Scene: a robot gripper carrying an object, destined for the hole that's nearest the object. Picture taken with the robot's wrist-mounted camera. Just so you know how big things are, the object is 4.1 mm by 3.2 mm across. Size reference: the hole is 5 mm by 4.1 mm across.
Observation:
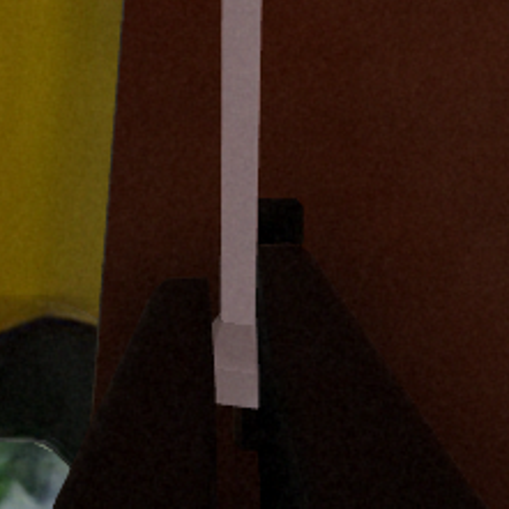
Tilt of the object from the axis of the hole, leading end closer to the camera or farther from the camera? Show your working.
If it were straight, the object would be seen about 24° from end-on
It's seen about 36° from end-on
Its rear end leans 36 - 24 = 12° farther from the camera, so its leading end points closer to the camera
Answer: Closer

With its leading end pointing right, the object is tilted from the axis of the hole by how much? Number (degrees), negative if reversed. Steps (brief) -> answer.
Leading end at [235, 389]
20 mm back along its center line: [238, 163]
If it were straight, that would be at [231, 225]
The difference has a component of 6.3 px right
At about 17.78 px/mm, that's 6.3 / 17.78 = 0.4 mm
Its rear end leans asin(0.4 / 20) = 1° that way, so its leading end points left
Answer: -1

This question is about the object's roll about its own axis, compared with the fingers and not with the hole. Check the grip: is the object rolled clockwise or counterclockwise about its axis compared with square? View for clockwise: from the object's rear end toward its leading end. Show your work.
Across its leading end, its midline runs from [203, 385] to [267, 393]
Square in the fingers, that would run from [202, 390] to [267, 389]
So it's rolled about 9° clockwise
Answer: Clockwise

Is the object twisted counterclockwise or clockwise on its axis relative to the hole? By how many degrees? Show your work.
Across its leading end, its midline runs from [203, 385] to [267, 393]
Matched to the hole, that would run from [202, 388] to [267, 391]
So it's rolled about 6° clockwise
Answer: Clockwise, 6°

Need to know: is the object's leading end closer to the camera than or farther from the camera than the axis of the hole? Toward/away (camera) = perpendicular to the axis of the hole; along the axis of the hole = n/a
Closer

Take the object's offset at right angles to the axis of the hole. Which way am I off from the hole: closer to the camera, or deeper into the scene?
Closer to the camera.
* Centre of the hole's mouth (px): [270, 420]
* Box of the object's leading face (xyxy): [199, 364, 270, 416]
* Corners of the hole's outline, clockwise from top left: [233, 389], [306, 392], [307, 452], [232, 449]
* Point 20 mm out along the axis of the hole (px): [271, 275]
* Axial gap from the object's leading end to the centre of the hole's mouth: 11.3 mm
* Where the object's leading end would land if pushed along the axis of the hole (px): [237, 465]
